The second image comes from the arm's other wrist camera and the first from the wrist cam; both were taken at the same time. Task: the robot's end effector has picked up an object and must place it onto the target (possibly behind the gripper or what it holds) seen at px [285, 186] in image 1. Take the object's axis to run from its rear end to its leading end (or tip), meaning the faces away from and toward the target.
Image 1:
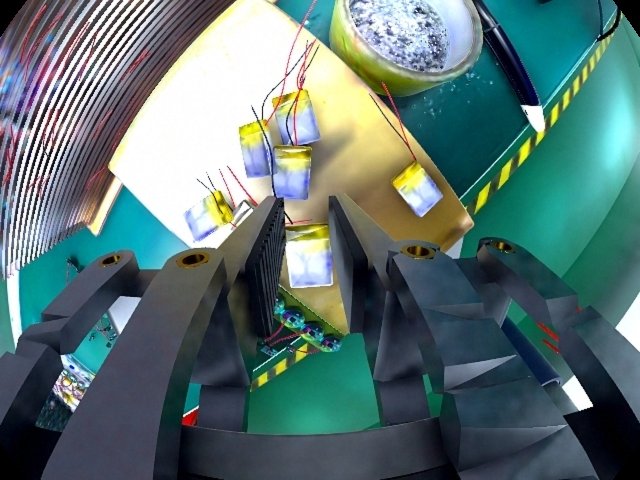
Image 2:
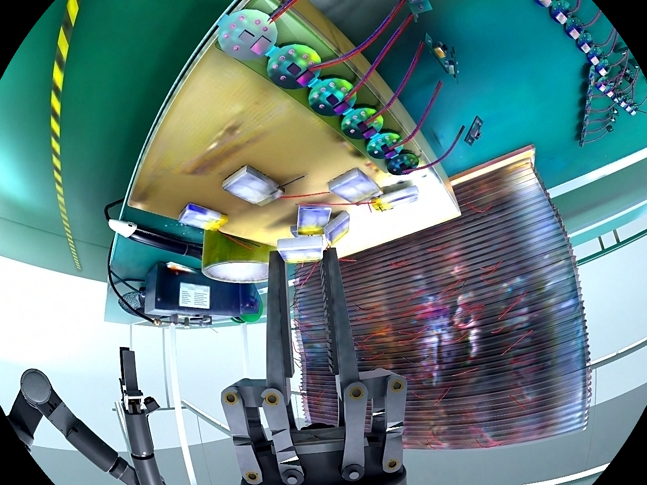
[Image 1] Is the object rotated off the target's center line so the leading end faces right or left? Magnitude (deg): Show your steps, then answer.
Leading end at (280, 201)
10 mm back along its center line: (277, 205)
If it were straight, that would be at (277, 206)
The difference has a component of 0.2 px right
At about 2.48 px/mm, that's 0.2 / 2.48 = 0.1 mm
Its rear end leans asin(0.1 / 10) = 1° that way, so its leading end points left
=> 1° left
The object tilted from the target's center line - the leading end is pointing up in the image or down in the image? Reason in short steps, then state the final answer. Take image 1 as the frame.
Leading end at (280, 201)
10 mm back along its center line: (277, 205)
If it were straight, that would be at (277, 206)
The difference has a component of 1.5 px up in the image
At about 2.43 px/mm, that's 1.5 / 2.43 = 0.6 mm
Its rear end leans asin(0.6 / 10) = 3° that way, so its leading end points down in the image
=> Down
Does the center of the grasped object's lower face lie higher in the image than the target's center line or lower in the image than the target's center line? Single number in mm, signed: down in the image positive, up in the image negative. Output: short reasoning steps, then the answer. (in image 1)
Leading end at (280, 201), target at (285, 186)
Gap along the axis ≈ 33.5 mm
Pushed straight on, it lands at (286, 187)
Its miss has a component of 1.3 px down in the image
Scale that way ≈ 1.75 px/mm
Offset = 1.3 / 1.75 = 0.7 mm
=> 0.7
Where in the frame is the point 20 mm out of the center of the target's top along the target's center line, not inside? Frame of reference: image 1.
(282, 193)
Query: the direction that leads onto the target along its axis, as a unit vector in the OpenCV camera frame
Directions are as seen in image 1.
[-0.04, -0.36, 0.93]
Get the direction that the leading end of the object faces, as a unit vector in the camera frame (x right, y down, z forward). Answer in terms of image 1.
[-0.05, -0.31, 0.95]
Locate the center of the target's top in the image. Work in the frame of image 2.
(318, 206)
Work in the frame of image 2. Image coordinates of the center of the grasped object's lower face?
(322, 255)
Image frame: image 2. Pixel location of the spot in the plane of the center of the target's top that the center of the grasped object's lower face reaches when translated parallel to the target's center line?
(317, 205)
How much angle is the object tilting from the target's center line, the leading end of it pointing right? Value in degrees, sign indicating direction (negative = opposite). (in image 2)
1
